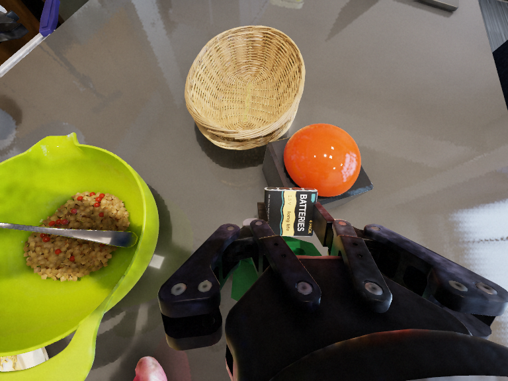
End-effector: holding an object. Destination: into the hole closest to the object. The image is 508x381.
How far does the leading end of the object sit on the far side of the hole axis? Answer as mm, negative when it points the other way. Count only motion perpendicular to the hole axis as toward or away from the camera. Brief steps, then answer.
Leading end at [287, 234], hole at [279, 249]
Gap along the axis ≈ 14.0 mm
Pushed straight in, it lands at [285, 248]
Its miss has a component of 1.5 px further from the camera
Scale that way ≈ 0.46 px/mm
Offset = 1.5 / 0.46 = 3.3 mm
Answer: +3.3
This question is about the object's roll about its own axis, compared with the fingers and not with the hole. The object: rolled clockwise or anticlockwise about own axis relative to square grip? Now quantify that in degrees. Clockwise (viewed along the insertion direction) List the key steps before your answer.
Across its leading end, its midline runs from [262, 233] to [312, 234]
Square in the fingers, that would run from [262, 233] to [312, 234]
So it's rolled about 0°
Answer: 0°
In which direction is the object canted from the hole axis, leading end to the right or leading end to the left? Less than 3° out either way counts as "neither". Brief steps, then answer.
Leading end at [287, 234]
30 mm back along its center line: [289, 202]
If it were straight, that would be at [291, 202]
The difference has a component of 2.2 px to the left
At about 1.15 px/mm, that's 2.2 / 1.15 = 1.9 mm
Its rear end leans asin(1.9 / 30) = 4° that way, so its leading end points to the right
Answer: Right
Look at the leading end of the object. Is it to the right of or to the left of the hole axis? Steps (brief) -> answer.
Leading end at [287, 234], hole at [279, 249]
Gap along the axis ≈ 14.0 mm
Pushed straight in, it lands at [285, 248]
Its miss has a component of 6.2 px to the right
Scale that way ≈ 1.11 px/mm
Offset = 6.2 / 1.11 = 5.6 mm
Answer: Right
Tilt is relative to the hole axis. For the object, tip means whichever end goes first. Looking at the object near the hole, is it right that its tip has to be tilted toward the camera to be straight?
Yes
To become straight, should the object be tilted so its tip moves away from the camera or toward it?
It should be tilted so its tip moves toward the camera.
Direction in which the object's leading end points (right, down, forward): [-0.02, 0.97, 0.23]
